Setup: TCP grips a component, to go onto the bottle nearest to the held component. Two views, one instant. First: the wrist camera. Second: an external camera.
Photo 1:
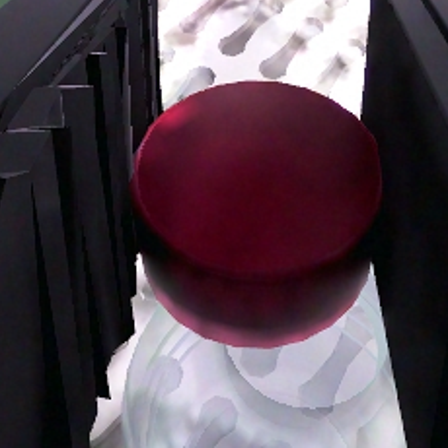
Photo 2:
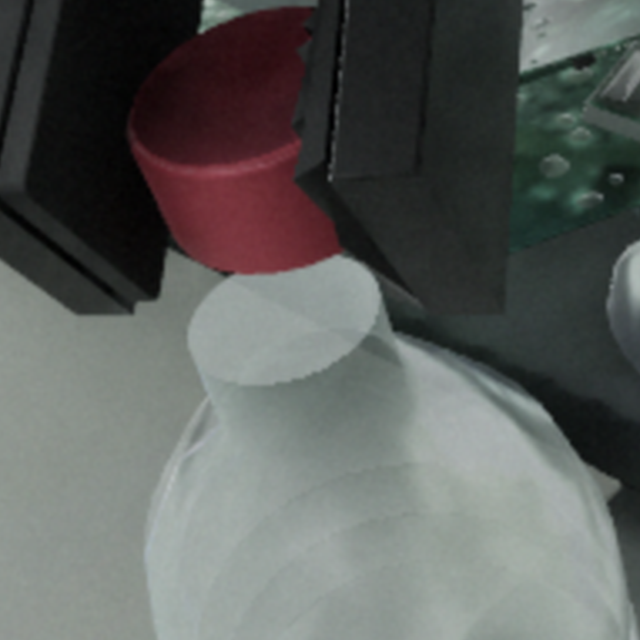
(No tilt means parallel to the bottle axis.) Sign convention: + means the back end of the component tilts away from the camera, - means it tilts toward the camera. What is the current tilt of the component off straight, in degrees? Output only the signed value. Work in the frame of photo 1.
+7
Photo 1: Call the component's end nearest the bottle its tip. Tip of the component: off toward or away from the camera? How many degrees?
Toward, 7°
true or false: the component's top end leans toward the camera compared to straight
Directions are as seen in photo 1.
false
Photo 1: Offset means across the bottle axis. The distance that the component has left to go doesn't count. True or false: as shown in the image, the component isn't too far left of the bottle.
False
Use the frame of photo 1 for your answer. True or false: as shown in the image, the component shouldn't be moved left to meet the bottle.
True
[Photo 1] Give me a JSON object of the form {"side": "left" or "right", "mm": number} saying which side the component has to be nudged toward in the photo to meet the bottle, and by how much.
{"side": "right", "mm": 6.9}
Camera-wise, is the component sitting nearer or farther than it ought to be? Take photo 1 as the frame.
farther
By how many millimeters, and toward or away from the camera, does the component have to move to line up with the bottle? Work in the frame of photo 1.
1.2 mm toward the camera.
